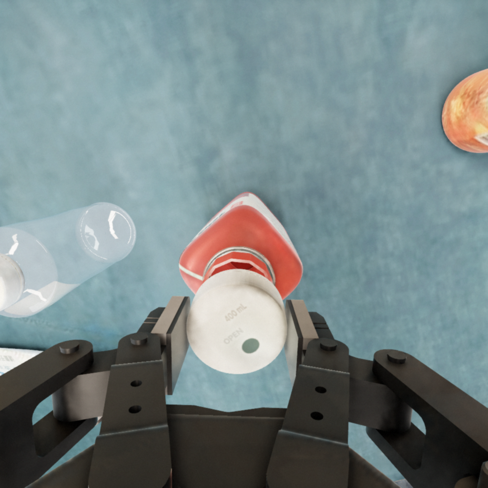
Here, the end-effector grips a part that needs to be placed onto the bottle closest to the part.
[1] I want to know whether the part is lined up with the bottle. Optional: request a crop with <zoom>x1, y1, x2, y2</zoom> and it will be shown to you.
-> <zoom>170, 220, 320, 370</zoom>
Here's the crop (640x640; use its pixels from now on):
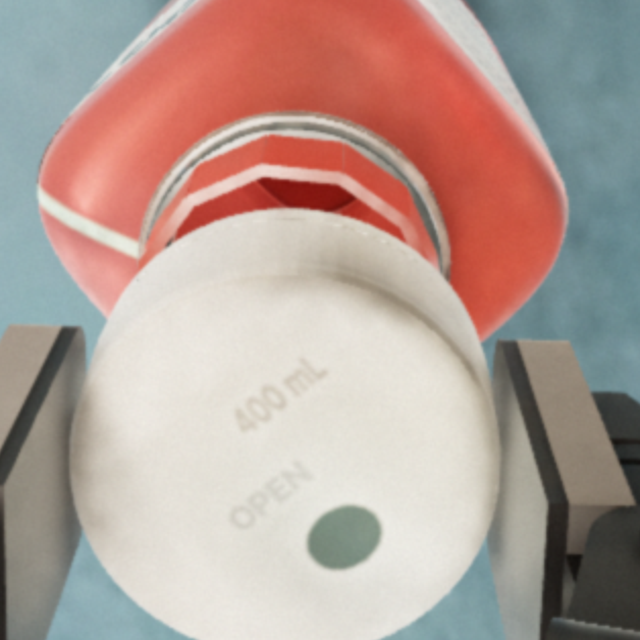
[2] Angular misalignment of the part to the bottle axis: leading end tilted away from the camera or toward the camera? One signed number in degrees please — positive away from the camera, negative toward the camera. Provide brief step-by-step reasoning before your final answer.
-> Leading end at x=290, y=392
10 mm back along its center line: x=287, y=438
If it were straight, that would be at x=286, y=432
The difference has a component of 5.9 px away from the camera
At about 9.65 px/mm, that's 5.9 / 9.65 = 0.6 mm
Its back end leans asin(0.6 / 10) = 3° that way, so its leading end points toward the camera
So: -3
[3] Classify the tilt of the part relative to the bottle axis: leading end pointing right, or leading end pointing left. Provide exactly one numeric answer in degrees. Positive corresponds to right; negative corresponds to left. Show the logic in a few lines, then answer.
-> Leading end at x=290, y=392
10 mm back along its center line: x=287, y=438
If it were straight, that would be at x=286, y=432
The difference has a component of 1.5 px right
At about 10.34 px/mm, that's 1.5 / 10.34 = 0.1 mm
Its back end leans asin(0.1 / 10) = 1° that way, so its leading end points left
So: -1
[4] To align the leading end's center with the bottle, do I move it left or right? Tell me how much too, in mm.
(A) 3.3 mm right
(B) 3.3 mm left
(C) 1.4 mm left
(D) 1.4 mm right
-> C
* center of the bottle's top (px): x=286, y=314
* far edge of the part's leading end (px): x=270, y=565
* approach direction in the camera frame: [0.02, -0.21, 0.98]
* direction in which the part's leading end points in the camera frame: [0.02, -0.27, 0.96]
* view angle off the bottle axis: 20 degrees
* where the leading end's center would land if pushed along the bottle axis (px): x=295, y=341
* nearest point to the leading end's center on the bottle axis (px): x=280, y=363
